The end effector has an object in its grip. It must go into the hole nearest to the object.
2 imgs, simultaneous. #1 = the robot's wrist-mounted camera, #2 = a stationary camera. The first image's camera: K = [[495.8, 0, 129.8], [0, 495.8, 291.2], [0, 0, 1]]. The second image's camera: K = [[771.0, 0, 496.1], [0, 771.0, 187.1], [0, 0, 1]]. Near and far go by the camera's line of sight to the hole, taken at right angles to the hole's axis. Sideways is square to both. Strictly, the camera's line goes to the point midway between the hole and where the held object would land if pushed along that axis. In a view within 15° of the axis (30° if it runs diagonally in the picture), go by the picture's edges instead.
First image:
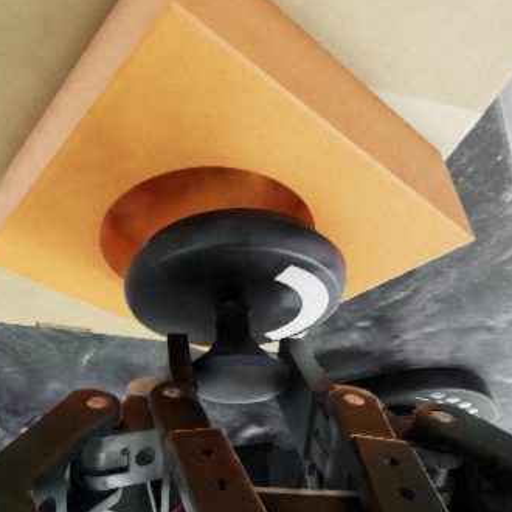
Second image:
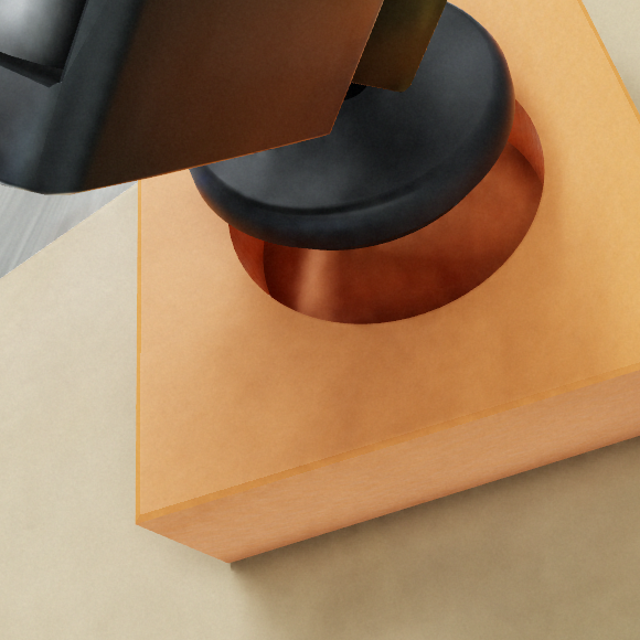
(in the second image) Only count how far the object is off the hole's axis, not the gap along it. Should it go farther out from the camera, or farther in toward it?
Farther in toward the camera, 10 mm.
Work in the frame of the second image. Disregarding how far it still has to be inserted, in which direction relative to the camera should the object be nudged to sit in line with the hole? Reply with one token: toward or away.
toward
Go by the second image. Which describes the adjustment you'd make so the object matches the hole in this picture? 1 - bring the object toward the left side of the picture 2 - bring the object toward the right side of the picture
2
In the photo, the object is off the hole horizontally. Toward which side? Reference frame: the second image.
The left side
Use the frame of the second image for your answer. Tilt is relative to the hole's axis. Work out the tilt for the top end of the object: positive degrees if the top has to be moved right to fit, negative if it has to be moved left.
-2°
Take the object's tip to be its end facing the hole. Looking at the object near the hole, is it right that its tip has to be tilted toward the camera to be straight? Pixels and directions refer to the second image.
No
